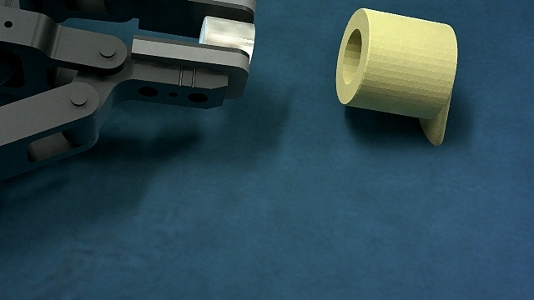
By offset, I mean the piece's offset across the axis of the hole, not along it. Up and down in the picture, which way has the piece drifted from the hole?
Down
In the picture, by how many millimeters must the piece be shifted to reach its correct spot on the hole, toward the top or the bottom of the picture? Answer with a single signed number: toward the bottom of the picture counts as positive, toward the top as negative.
-3.1 mm
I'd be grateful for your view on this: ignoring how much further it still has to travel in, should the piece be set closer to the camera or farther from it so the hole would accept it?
closer
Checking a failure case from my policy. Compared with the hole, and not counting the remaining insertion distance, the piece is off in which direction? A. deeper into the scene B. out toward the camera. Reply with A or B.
A
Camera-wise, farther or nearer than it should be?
Farther
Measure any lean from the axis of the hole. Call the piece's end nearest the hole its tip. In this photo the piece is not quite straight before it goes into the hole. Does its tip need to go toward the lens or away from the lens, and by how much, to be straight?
Away from the lens, 3°
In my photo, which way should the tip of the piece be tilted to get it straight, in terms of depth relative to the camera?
Away from the camera
